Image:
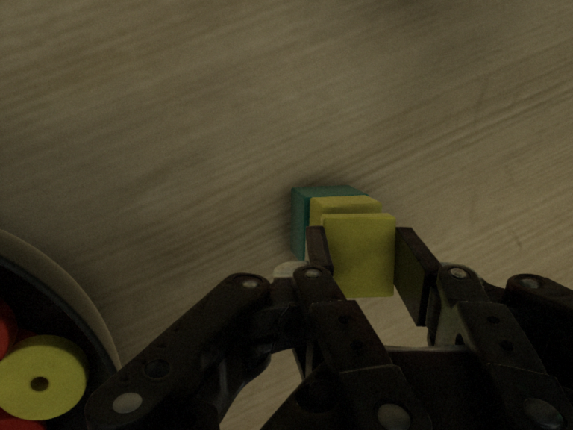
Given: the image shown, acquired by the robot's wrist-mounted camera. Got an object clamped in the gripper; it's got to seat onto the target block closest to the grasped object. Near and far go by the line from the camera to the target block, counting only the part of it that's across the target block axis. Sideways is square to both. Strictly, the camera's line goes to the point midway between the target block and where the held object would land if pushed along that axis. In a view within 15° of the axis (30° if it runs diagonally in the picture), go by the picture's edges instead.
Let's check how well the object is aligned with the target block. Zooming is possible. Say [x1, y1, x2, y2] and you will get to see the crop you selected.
[280, 190, 420, 330]
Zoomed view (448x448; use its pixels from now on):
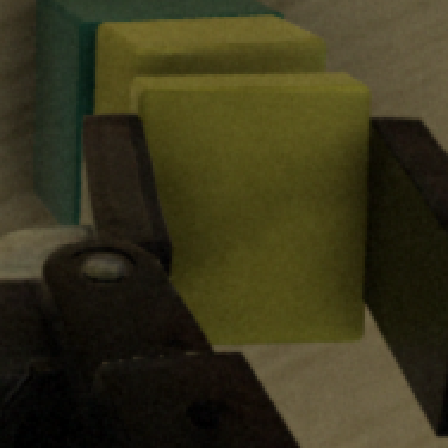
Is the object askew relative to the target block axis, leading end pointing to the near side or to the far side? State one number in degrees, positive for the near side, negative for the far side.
-14.0
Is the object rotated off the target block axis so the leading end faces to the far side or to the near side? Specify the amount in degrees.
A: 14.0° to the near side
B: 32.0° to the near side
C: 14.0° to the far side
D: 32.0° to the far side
C
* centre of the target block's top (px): (228, 161)
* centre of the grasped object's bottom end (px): (237, 196)
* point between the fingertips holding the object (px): (243, 186)
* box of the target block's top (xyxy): [125, 39, 331, 282]
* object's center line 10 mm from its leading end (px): (253, 217)
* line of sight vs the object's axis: 17.9°
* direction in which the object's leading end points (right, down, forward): [-0.03, -0.16, 0.99]
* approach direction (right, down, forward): [-0.26, -0.26, 0.93]
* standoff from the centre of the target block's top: 9.0 mm
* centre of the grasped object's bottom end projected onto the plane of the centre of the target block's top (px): (210, 174)
